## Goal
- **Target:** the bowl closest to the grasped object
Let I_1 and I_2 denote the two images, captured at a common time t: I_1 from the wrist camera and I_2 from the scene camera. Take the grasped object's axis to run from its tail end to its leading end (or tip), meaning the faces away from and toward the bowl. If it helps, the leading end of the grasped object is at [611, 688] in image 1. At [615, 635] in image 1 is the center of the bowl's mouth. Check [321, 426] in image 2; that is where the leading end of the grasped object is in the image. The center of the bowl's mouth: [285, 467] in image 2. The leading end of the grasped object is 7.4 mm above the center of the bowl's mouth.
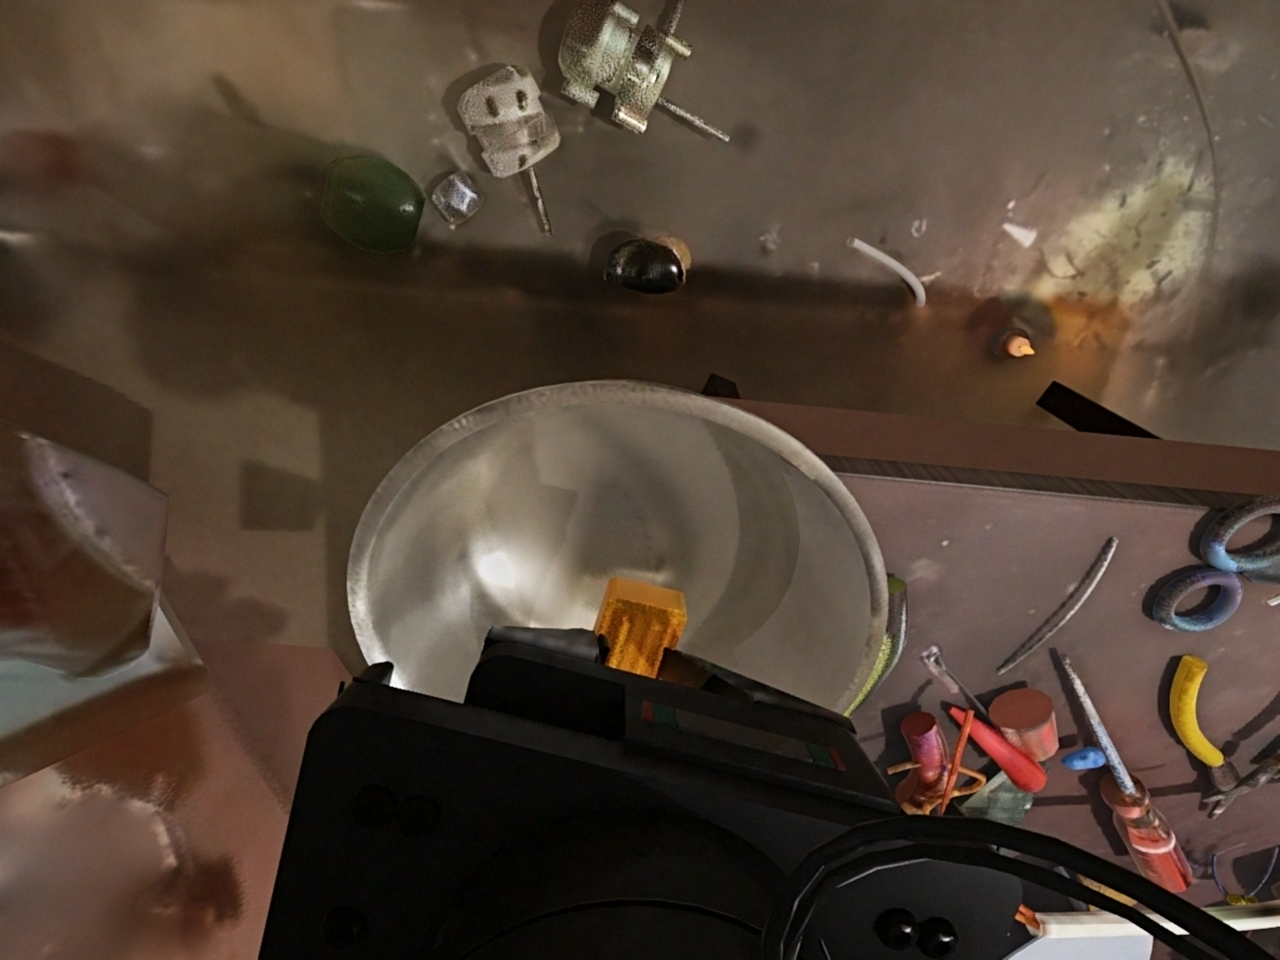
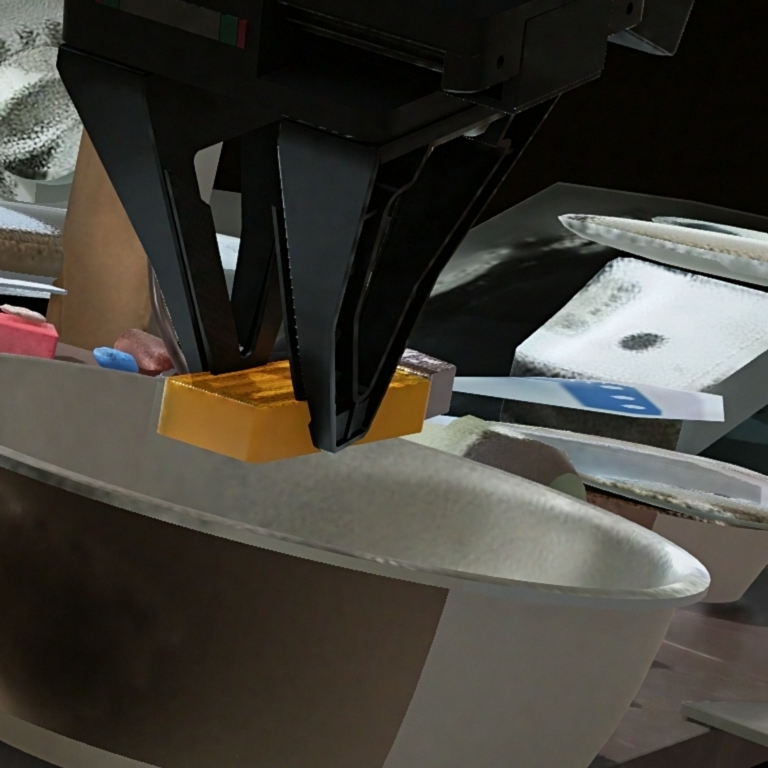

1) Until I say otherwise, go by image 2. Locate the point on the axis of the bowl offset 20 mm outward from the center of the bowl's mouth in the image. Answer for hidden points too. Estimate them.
[309, 368]
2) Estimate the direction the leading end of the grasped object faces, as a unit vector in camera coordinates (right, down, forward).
[-0.17, 0.96, 0.20]
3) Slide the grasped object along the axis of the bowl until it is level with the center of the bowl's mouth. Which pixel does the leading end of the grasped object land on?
[313, 462]
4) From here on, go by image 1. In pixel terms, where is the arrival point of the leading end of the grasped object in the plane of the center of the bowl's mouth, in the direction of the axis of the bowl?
[612, 671]
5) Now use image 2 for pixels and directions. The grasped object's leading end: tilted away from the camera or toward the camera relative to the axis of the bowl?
away
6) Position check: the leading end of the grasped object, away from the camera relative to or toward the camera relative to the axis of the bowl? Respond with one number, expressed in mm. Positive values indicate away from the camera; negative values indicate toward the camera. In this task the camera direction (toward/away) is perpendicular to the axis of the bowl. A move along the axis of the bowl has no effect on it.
+15.4
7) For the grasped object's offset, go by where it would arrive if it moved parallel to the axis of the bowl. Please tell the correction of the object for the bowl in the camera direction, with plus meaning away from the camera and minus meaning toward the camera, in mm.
-15.4 mm
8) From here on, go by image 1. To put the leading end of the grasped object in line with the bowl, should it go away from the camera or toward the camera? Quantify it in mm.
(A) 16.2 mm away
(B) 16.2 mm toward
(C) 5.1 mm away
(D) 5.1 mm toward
B
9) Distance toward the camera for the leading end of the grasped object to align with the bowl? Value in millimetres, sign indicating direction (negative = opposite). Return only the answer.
+16.2
